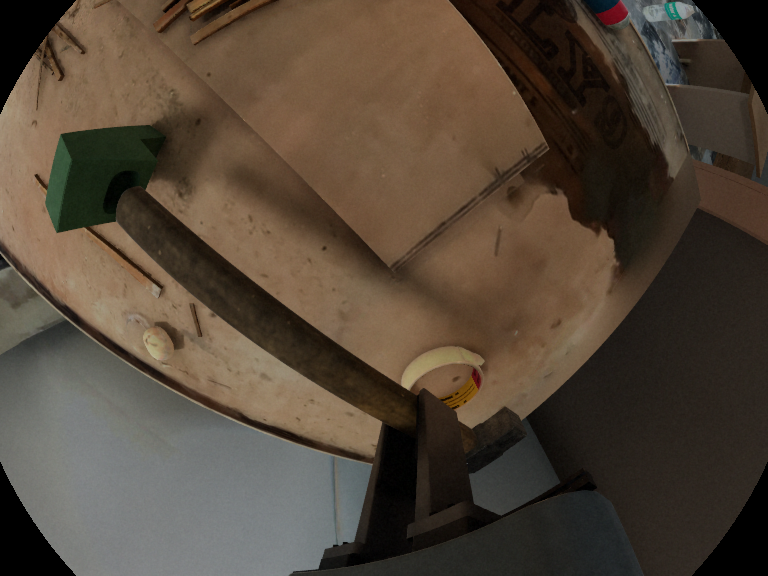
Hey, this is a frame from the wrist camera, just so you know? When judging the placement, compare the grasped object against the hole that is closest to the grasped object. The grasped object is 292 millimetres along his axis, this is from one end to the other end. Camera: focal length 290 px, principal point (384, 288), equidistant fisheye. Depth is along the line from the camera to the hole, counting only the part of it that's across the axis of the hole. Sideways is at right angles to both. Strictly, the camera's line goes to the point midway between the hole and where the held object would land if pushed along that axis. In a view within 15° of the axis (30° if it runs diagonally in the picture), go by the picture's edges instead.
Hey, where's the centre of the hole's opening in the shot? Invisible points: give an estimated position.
(121, 192)
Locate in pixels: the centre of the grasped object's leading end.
(126, 201)
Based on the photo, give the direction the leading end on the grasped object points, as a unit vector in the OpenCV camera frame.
[-0.76, -0.60, -0.26]
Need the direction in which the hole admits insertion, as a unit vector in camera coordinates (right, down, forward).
[-0.74, -0.66, -0.09]
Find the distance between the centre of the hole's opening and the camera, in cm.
20.0 cm
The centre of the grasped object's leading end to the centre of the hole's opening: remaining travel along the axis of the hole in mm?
12.2 mm
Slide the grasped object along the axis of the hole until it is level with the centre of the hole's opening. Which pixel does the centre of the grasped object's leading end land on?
(118, 190)
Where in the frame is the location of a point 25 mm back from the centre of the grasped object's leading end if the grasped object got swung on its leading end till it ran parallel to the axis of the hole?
(144, 227)
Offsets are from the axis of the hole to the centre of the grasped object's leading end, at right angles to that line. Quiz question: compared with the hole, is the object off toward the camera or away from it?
Toward it
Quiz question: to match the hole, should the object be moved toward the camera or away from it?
Away from it
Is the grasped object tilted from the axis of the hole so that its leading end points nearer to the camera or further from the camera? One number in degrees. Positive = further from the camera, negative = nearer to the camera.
-7
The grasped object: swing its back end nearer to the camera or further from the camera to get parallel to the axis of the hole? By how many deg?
7° nearer
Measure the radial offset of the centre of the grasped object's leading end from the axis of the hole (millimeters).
3.7
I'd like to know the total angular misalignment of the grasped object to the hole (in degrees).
11
